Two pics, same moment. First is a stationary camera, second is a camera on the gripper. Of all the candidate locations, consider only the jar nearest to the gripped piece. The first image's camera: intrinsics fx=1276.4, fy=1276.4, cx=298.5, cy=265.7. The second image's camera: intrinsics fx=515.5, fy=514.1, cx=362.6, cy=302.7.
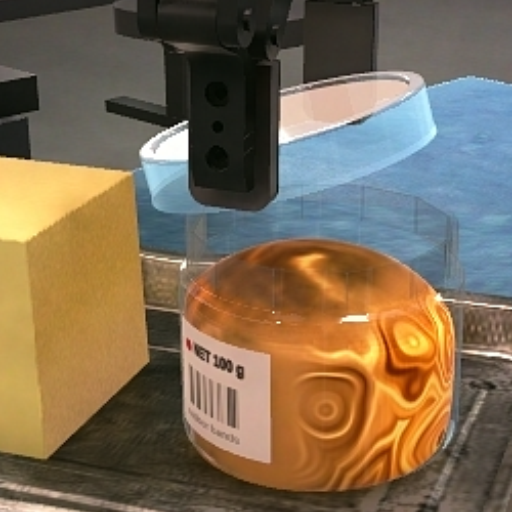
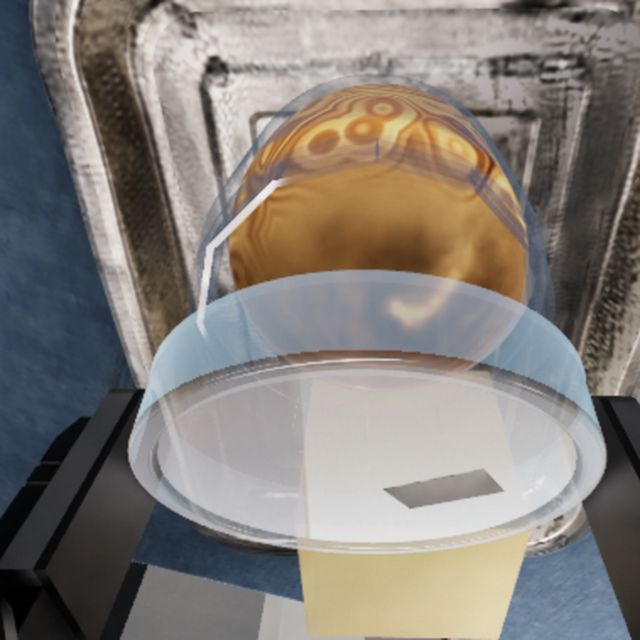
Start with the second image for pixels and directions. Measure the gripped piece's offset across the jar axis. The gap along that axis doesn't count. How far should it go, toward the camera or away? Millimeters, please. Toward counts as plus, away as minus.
+9.1 mm
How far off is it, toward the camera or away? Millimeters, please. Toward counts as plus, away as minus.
-9.1 mm
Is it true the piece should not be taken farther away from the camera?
Yes
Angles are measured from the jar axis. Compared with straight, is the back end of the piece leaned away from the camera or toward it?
Away from the camera
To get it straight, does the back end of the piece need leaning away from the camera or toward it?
Toward the camera
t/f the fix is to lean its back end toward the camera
true
